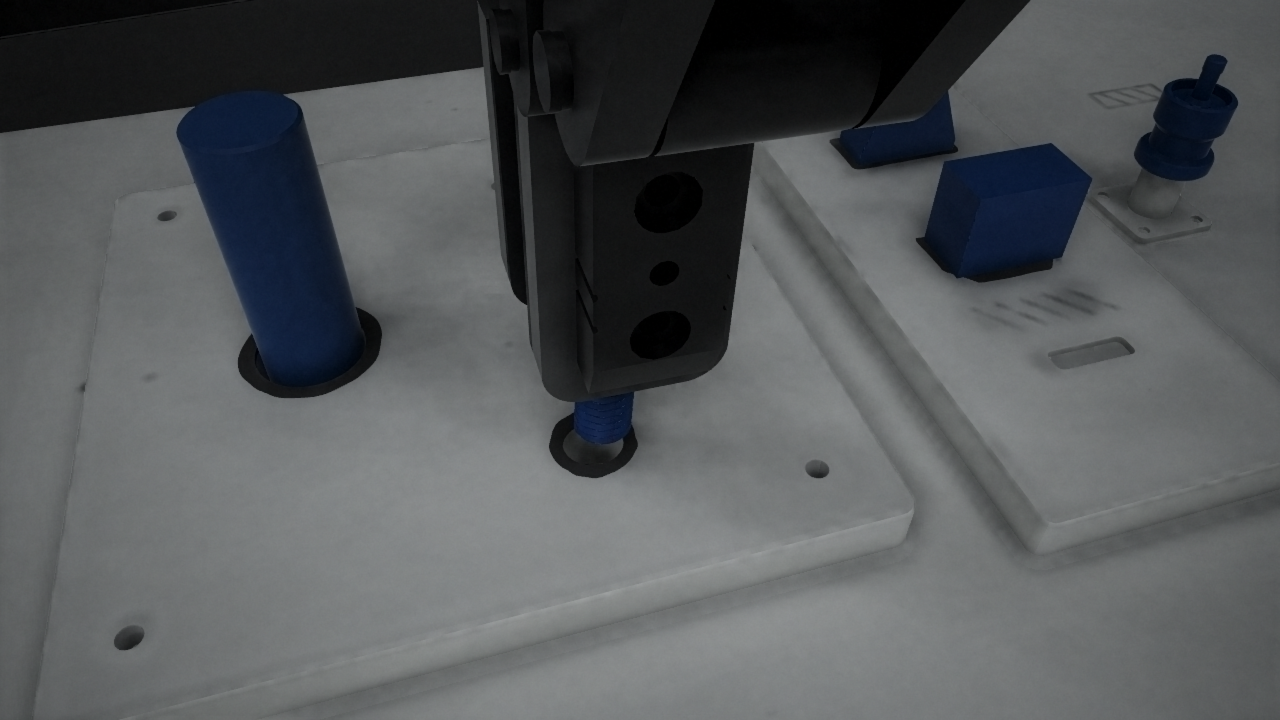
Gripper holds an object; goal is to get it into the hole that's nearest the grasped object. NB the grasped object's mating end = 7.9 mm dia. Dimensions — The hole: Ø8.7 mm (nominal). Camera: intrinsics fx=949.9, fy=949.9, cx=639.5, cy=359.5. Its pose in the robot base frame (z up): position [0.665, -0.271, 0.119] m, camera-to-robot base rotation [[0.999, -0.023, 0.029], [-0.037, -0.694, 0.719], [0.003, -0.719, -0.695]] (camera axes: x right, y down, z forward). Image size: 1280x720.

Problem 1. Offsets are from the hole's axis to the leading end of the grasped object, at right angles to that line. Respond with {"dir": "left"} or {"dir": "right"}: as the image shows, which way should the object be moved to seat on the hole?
{"dir": "left"}
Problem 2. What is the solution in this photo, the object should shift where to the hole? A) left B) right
A
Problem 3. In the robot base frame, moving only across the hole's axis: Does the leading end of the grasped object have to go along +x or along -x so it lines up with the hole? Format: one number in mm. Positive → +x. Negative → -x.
-1.5
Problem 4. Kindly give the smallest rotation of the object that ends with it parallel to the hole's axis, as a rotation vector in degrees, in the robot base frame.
[2, -4, 0]
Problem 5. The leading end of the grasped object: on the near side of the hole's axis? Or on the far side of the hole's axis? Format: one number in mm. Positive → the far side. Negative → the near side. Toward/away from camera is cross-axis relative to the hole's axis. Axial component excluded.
-2.0
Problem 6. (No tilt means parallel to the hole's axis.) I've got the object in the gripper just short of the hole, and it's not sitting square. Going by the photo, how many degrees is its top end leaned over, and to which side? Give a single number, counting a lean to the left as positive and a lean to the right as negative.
-4.2°
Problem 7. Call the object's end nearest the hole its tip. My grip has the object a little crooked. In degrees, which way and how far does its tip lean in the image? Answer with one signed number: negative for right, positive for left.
4.2°
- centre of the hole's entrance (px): [593, 441]
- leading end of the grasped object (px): [602, 424]
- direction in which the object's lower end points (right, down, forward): [-0.08, 0.74, 0.67]
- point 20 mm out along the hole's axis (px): [588, 339]
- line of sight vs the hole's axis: 41.2°
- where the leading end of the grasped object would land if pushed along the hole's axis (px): [603, 451]
